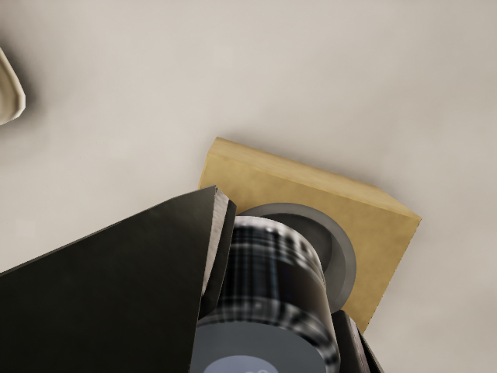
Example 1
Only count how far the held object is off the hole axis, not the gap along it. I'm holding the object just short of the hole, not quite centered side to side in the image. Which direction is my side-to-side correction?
Rightward.
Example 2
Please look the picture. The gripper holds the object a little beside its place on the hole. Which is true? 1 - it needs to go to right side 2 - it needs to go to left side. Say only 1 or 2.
1
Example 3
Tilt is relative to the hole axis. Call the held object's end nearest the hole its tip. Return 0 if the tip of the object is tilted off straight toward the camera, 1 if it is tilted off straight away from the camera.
0
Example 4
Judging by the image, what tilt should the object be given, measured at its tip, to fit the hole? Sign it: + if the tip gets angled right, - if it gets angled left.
-3°
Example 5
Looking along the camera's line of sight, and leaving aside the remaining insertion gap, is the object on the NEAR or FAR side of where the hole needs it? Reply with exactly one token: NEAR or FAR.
NEAR
